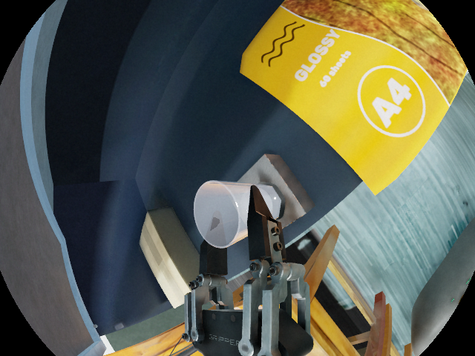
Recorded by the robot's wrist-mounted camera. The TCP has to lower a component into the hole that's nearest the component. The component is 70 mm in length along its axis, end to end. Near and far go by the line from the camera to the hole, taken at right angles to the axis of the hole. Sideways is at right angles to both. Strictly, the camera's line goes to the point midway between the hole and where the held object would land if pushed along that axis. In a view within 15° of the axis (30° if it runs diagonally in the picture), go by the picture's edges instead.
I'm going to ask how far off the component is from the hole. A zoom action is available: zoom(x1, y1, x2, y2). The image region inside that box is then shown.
zoom(180, 130, 300, 250)
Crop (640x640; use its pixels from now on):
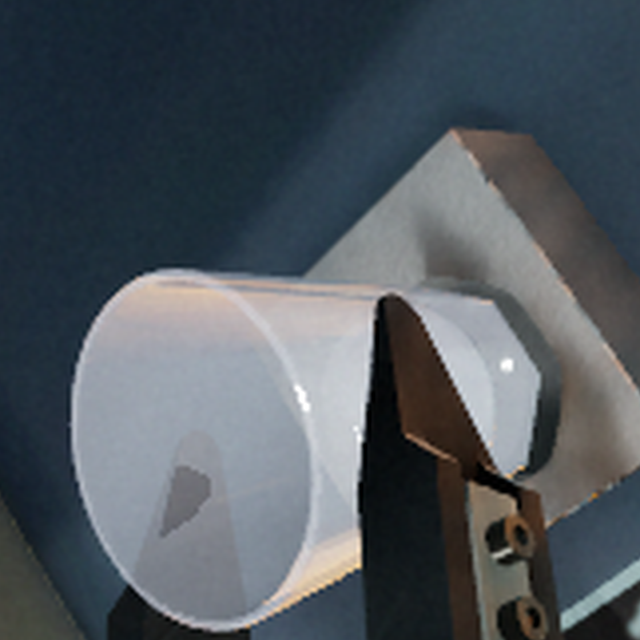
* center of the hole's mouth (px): (457, 391)
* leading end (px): (448, 394)
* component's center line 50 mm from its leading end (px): (274, 434)
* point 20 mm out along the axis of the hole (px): (401, 412)
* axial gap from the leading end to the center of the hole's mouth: 3.5 mm
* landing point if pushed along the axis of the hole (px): (458, 391)

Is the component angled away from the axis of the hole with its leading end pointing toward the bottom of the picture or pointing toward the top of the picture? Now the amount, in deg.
down, 4 deg

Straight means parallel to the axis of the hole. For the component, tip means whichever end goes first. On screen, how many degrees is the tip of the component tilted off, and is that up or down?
4°, down
